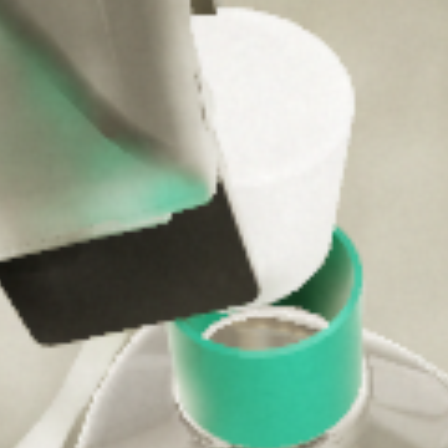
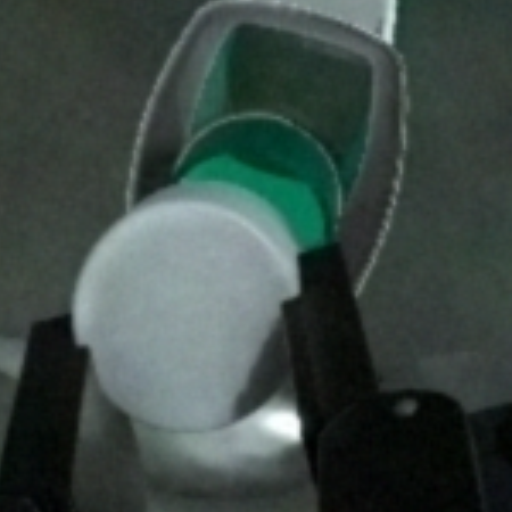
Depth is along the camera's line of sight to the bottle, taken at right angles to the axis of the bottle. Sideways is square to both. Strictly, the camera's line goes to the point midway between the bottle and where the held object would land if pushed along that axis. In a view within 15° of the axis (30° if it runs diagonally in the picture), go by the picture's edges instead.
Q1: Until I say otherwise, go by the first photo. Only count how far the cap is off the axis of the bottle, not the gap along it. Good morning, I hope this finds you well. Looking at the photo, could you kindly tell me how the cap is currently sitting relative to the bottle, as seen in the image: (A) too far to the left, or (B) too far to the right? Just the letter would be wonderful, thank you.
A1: A

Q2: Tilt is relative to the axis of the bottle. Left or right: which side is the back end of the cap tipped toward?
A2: Right

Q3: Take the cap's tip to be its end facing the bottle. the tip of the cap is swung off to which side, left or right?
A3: left

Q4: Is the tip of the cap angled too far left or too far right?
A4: Too far left

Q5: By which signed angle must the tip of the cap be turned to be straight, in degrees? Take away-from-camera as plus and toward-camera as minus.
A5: -3°

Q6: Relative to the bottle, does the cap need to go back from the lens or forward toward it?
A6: Forward toward the lens, 5 mm.
